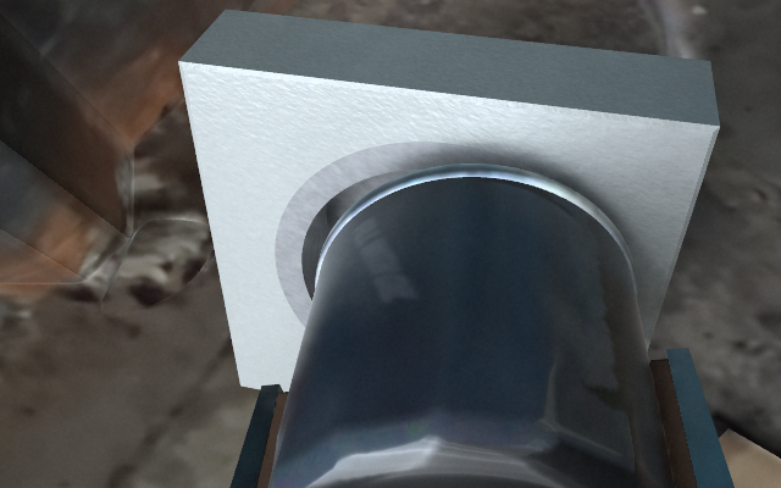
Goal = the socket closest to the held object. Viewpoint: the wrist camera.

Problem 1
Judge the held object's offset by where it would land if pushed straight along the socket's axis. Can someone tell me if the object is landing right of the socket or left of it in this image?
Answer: It's landing right of it.
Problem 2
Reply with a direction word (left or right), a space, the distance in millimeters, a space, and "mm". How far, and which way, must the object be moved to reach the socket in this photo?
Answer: left 6.6 mm
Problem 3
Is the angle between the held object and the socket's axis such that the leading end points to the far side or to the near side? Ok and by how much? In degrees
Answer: 3° to the far side
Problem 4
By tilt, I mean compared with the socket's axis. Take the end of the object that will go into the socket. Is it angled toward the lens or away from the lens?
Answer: Away from the lens
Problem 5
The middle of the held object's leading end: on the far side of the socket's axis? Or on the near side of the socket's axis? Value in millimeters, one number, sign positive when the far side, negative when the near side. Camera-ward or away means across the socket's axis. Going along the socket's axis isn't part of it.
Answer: -9.9
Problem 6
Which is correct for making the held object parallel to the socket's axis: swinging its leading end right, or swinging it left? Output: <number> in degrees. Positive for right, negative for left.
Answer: +7
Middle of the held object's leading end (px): (472, 289)
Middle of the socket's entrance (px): (442, 290)
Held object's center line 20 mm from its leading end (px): (470, 357)
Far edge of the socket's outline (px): (421, 381)
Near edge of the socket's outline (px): (468, 174)
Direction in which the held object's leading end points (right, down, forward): [0.10, -0.63, 0.77]
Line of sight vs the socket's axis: 45°
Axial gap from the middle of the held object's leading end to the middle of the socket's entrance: 7.3 mm
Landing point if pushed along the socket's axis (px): (477, 267)
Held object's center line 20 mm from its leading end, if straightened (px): (457, 357)
